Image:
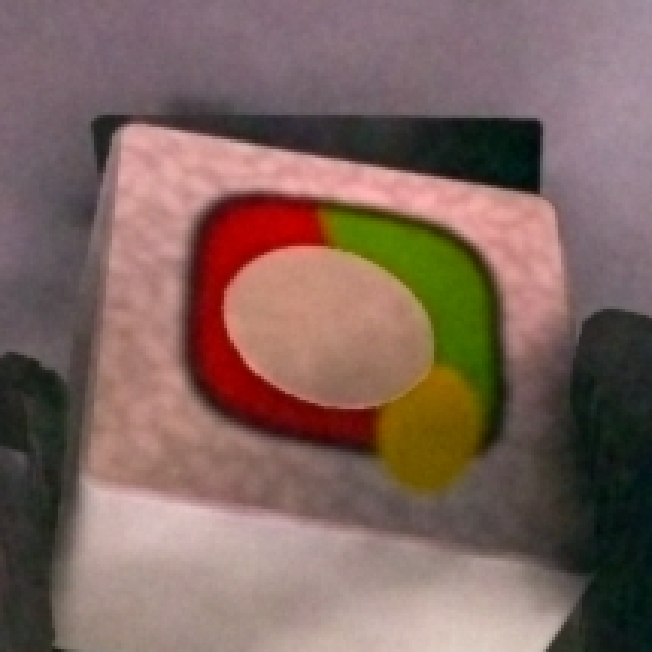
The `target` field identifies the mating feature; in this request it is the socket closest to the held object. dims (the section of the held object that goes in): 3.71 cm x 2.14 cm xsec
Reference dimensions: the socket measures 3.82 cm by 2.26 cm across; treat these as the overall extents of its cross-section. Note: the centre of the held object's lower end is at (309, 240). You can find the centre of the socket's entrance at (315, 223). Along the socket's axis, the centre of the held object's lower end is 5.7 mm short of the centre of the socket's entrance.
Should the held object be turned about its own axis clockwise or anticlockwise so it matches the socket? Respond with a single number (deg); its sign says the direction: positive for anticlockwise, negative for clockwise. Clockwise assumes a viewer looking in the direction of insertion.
16.9

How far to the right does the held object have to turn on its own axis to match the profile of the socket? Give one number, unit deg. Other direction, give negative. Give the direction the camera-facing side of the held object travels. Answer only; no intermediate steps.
-16.9

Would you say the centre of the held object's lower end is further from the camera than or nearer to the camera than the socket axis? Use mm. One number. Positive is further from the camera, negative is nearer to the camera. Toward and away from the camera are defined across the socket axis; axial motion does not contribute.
-2.3

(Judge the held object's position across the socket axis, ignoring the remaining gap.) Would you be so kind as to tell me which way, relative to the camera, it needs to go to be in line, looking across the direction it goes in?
Away from the camera

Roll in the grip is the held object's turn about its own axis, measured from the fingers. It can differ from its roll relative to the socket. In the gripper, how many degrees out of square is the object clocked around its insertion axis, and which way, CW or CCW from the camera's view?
14.1° CW

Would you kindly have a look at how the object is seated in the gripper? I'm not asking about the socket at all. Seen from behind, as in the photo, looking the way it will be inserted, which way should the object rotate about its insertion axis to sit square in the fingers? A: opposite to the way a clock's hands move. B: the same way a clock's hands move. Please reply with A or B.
A

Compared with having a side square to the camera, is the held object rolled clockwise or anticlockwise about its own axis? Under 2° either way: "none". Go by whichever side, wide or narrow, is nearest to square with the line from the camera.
clockwise

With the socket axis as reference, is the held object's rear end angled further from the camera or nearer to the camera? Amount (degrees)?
further, 8.2°

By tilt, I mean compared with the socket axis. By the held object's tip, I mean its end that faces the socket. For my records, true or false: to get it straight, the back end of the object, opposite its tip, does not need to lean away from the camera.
True

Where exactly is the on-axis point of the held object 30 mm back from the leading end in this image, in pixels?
(301, 530)

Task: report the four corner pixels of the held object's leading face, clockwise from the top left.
(117, 113), (560, 193), (480, 354), (80, 283)

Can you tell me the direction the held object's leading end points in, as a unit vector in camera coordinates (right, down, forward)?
[0.09, -0.75, 0.65]

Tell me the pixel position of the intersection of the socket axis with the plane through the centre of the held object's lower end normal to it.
(308, 262)

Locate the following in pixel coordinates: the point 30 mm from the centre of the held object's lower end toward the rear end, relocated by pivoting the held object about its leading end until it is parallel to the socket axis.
(263, 486)

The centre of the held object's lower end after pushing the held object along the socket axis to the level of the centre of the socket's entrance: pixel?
(316, 202)

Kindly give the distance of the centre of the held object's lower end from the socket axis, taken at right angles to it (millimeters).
2.3 mm
